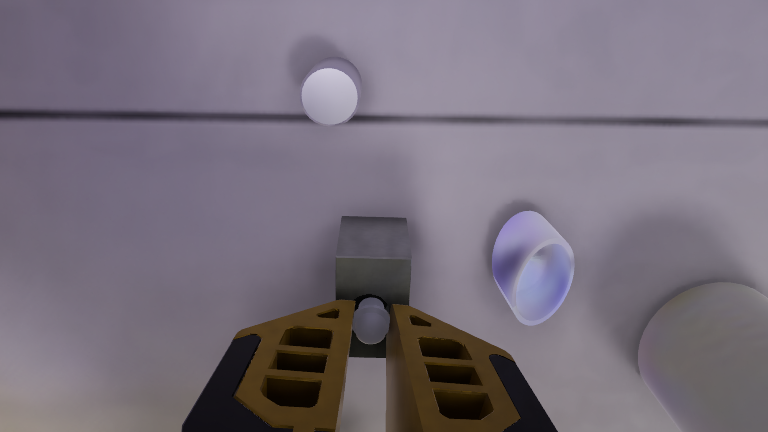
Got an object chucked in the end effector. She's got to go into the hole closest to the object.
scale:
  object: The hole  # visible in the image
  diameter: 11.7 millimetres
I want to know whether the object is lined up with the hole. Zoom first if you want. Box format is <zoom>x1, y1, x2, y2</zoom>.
<zoom>320, 250, 420, 350</zoom>
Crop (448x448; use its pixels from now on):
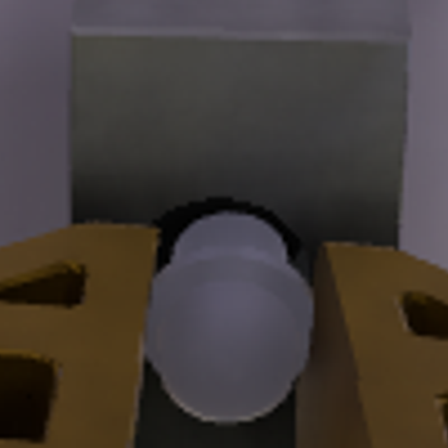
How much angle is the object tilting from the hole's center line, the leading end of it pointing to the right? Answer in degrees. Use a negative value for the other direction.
0
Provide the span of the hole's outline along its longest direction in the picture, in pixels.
183 px
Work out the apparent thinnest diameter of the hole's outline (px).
159 px
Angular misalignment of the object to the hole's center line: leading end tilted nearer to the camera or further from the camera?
Nearer
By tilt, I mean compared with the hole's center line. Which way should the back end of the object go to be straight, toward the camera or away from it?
Toward the camera, by 6°.
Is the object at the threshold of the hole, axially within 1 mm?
Yes
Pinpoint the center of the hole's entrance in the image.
(219, 279)
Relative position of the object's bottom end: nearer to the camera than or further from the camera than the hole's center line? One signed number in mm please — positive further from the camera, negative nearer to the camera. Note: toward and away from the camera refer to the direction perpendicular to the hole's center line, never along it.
-1.7
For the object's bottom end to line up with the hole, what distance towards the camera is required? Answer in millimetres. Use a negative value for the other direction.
-1.7
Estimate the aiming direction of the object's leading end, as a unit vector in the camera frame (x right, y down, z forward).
[-0.01, -0.45, 0.89]
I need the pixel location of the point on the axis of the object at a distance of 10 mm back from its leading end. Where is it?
(228, 358)
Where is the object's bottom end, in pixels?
(230, 260)
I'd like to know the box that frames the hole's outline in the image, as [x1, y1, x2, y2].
[128, 198, 309, 357]
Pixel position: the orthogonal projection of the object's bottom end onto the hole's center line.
(219, 283)
